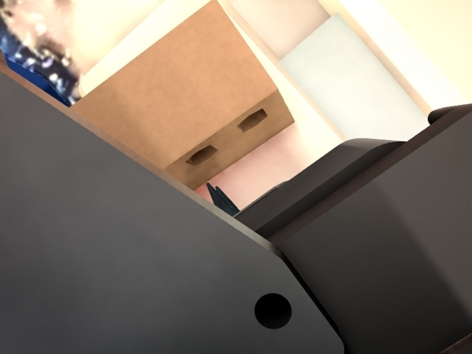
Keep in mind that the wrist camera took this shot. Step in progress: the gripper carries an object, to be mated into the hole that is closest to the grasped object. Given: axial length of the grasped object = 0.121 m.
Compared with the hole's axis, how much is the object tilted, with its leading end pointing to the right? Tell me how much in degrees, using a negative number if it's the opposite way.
-1
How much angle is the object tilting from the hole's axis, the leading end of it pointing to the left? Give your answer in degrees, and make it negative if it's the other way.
1
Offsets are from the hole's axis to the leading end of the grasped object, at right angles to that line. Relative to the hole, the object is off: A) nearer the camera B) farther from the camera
A
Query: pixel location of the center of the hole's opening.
[202, 155]
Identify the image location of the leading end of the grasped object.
[211, 184]
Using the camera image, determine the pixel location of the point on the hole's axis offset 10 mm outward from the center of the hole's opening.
[215, 178]
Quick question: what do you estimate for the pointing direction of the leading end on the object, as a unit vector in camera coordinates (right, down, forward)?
[-0.53, -0.82, 0.24]
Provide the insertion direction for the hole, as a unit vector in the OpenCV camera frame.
[-0.51, -0.82, 0.25]
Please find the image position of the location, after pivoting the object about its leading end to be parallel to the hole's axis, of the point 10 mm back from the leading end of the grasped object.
[226, 208]
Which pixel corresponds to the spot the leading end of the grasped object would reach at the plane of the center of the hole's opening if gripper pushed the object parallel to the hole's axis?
[195, 157]
